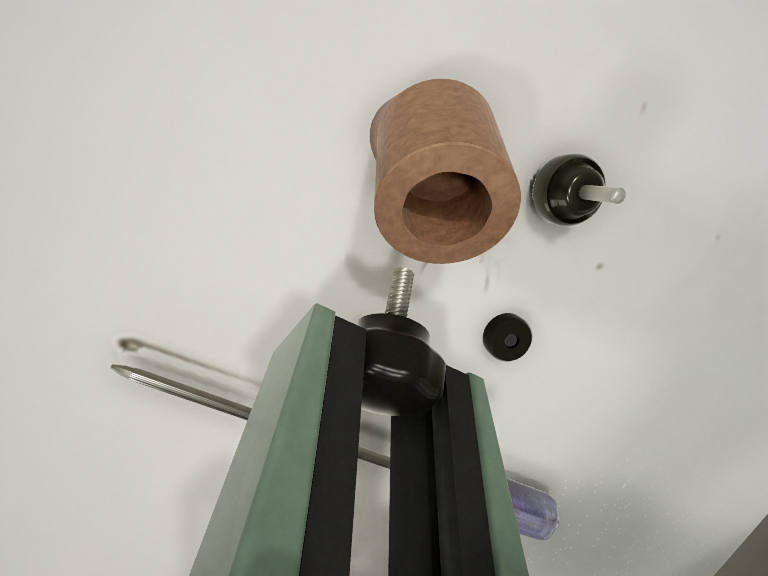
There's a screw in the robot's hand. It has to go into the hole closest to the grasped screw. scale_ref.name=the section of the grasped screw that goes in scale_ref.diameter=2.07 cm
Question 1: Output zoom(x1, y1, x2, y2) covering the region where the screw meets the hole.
zoom(240, 70, 620, 450)
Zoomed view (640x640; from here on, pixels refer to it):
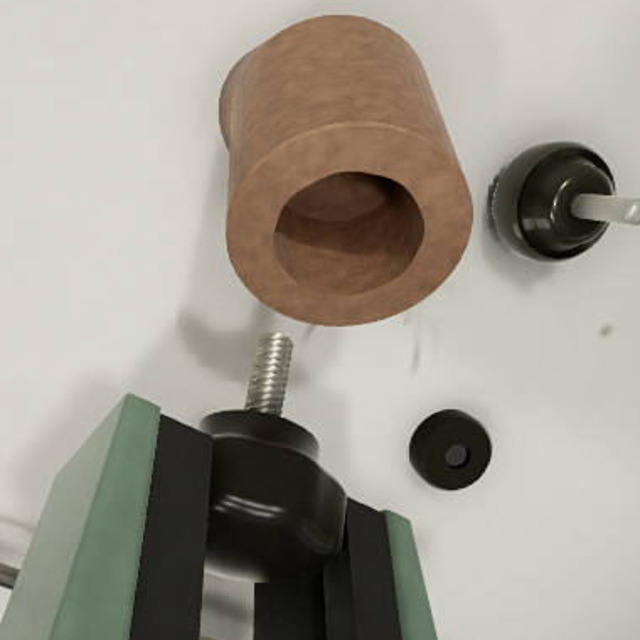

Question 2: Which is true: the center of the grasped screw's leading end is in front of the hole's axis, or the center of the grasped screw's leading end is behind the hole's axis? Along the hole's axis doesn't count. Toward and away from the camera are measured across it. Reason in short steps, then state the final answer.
Leading end at (275, 343), hole at (348, 237)
Gap along the axis ≈ 12.6 mm
Pushed straight in, it lands at (274, 291)
Its miss has a component of 46.0 px away from the viewer
Scale that way ≈ 4.9 px/mm
Offset = 46.0 / 4.9 = 9.4 mm
Final answer: behind

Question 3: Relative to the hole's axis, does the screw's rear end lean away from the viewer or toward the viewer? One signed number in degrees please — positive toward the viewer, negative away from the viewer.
-11
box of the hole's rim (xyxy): [273, 171, 425, 295]
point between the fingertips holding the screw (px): (235, 514)
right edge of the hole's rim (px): (424, 230)
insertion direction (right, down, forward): [0.01, -0.72, 0.70]
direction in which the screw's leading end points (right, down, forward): [0.17, -0.83, 0.53]
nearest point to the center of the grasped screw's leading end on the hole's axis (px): (355, 289)
